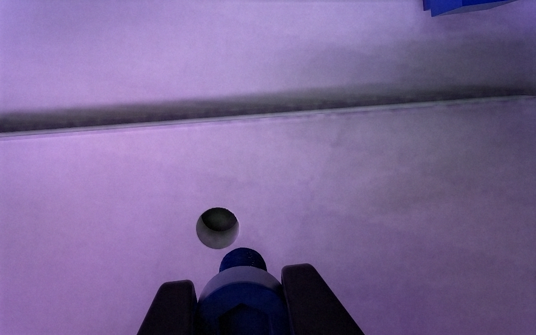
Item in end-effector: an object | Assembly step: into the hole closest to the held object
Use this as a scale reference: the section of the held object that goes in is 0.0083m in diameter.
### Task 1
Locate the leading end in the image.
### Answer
(243, 269)

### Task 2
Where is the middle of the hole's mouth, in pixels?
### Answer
(217, 228)

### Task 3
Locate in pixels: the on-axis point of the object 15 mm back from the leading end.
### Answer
(242, 296)

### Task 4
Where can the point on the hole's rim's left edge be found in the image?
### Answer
(196, 227)

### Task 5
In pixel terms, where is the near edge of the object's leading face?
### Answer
(244, 246)

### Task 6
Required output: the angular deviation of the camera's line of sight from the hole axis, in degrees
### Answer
15

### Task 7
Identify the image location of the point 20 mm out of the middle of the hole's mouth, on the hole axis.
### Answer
(214, 257)

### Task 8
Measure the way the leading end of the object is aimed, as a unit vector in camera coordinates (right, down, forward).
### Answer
[-0.04, -0.08, 1.00]

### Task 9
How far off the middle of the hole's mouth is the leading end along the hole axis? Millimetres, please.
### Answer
Can't tell exactly from nearly end-on: roughly 16 to 28 mm. A side view would settle it.

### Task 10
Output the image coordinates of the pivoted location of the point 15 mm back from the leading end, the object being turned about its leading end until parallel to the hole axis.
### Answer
(244, 303)

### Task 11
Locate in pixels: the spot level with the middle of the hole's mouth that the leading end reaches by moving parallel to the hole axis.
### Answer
(241, 235)

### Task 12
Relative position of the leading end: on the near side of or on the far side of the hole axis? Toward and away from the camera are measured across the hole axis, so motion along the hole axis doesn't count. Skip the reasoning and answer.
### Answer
far side

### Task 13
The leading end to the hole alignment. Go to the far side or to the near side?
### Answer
near side

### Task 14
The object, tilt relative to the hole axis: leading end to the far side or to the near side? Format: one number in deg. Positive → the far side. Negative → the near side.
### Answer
4

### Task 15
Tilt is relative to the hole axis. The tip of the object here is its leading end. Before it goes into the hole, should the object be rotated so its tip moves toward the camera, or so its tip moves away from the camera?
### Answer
It should be rotated so its tip moves toward the camera.

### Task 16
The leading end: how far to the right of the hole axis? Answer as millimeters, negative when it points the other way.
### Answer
5.2

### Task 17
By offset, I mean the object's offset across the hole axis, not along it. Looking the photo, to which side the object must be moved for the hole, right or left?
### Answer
Left

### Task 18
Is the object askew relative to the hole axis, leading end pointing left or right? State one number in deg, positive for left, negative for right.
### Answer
-1
